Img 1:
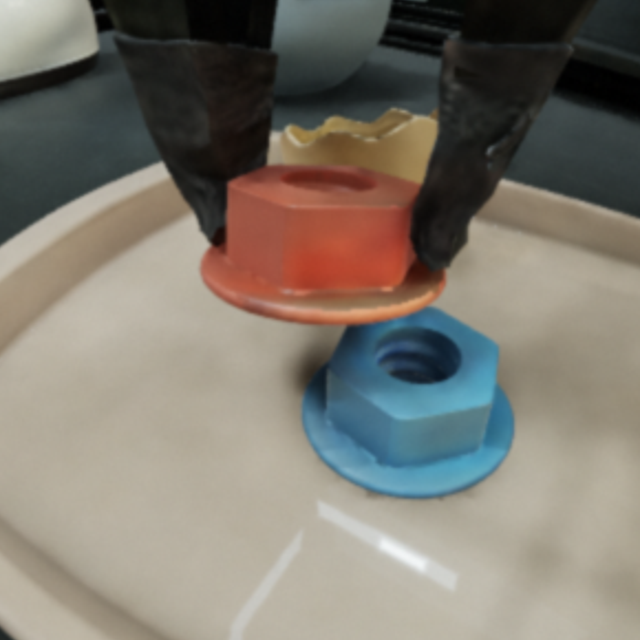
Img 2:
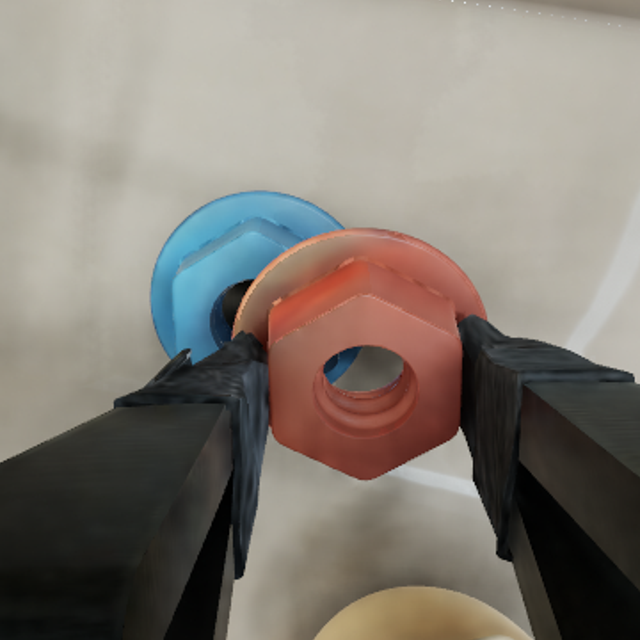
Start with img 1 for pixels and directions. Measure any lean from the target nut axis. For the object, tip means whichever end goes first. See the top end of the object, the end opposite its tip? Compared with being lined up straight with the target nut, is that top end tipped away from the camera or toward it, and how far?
Away from the camera, 10 degrees.
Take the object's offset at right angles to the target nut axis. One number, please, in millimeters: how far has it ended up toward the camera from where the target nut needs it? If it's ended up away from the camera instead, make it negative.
-3.2 mm
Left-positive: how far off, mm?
14.6 mm
